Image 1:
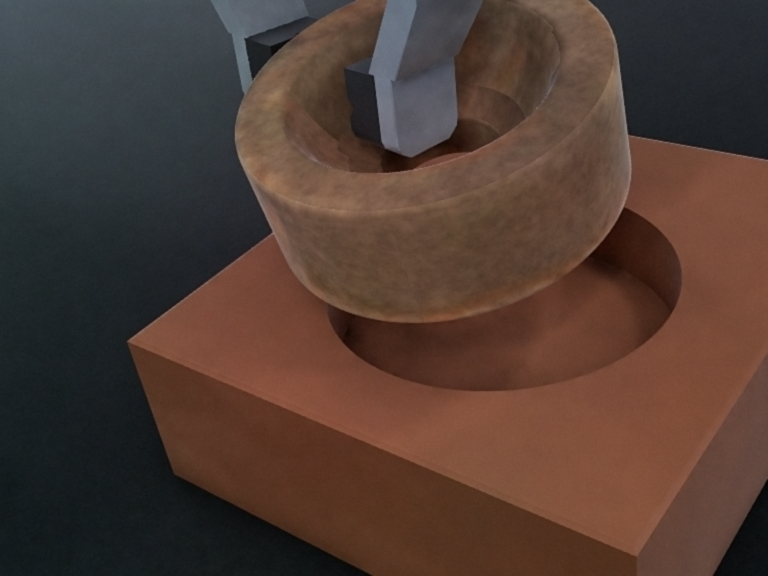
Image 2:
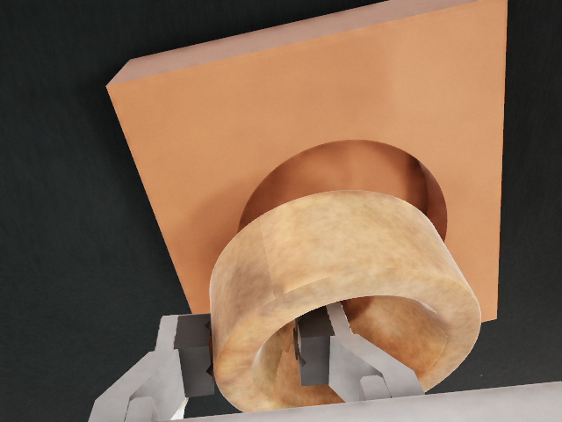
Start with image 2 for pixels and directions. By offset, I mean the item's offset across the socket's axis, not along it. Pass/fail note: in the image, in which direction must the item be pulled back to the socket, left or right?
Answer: Right
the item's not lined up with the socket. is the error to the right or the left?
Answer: to the left
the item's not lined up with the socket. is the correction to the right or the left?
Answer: to the right
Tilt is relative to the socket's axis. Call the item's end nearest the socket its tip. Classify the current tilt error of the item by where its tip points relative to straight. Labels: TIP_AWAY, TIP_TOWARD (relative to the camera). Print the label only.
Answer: TIP_TOWARD
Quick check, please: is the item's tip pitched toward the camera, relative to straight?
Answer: Yes
